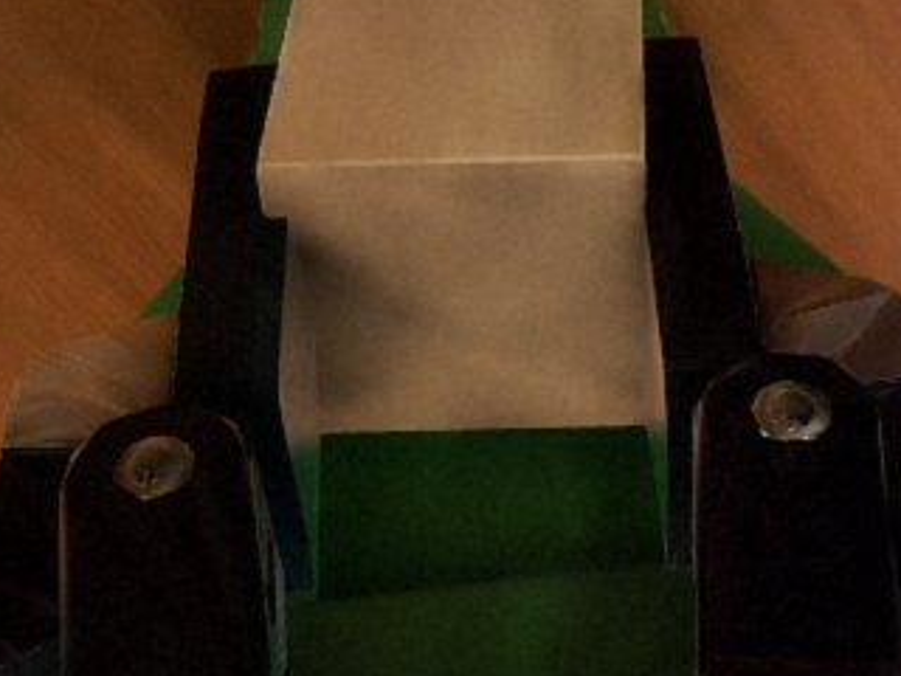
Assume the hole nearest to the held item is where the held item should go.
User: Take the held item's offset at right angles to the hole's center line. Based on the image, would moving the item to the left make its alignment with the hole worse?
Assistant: No
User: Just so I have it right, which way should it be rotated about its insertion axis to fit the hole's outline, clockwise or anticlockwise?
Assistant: Anticlockwise
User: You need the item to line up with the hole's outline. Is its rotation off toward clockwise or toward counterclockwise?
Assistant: It's off toward clockwise.
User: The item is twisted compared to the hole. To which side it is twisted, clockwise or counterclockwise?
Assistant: Clockwise
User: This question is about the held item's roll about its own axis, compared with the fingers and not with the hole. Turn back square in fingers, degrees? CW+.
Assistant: -5°
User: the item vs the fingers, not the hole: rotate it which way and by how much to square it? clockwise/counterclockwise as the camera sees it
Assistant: counterclockwise, 5°
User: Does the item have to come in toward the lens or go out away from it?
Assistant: in
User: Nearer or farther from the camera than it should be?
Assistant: farther
